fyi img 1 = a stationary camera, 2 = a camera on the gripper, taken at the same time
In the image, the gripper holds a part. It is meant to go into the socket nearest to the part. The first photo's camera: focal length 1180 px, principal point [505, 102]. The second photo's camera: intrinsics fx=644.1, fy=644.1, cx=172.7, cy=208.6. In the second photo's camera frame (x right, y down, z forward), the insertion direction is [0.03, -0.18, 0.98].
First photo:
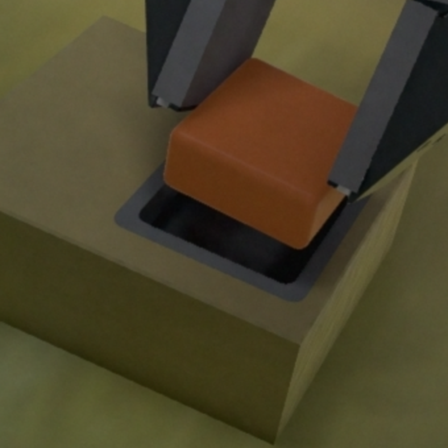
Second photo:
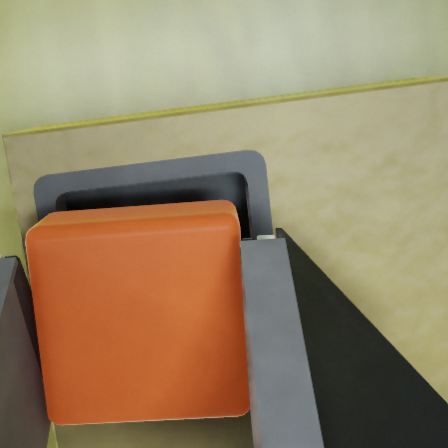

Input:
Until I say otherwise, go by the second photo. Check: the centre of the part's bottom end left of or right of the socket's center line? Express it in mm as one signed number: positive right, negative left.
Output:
-2
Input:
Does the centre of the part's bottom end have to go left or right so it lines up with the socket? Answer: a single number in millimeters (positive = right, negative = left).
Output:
2
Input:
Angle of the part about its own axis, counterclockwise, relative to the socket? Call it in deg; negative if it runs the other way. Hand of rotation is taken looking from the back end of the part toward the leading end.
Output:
-3
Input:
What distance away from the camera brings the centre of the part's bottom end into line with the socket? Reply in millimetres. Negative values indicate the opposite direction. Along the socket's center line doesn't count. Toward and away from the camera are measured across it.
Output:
-2
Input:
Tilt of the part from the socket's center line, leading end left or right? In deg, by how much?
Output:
right, 1°
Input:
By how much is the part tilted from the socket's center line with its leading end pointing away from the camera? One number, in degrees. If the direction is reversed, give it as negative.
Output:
0
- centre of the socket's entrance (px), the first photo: [252, 200]
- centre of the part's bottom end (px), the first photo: [269, 175]
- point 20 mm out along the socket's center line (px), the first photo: [267, 127]
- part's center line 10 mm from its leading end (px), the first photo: [277, 139]
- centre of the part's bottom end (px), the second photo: [147, 295]
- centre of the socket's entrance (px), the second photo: [161, 275]
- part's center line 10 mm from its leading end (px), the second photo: [141, 316]
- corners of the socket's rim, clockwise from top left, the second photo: [53, 193], [246, 170], [266, 354], [82, 374]
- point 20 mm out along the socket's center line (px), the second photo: [154, 314]
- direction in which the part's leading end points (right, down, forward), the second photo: [0.05, -0.18, 0.98]
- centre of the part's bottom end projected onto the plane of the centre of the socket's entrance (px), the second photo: [150, 282]
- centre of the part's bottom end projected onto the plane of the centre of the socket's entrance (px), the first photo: [263, 201]
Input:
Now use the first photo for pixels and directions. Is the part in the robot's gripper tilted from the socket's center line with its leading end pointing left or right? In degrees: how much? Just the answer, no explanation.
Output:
left, 1°
